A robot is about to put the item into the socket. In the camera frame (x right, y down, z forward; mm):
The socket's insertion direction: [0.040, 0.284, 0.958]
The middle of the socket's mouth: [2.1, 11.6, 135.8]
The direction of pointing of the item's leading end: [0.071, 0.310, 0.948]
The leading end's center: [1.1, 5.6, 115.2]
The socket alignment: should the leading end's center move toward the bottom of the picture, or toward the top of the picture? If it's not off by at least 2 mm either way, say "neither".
neither
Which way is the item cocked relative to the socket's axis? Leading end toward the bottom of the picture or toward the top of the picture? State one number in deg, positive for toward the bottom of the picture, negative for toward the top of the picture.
2
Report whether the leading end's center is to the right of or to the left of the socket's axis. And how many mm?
0 mm
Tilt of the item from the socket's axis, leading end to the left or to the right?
right
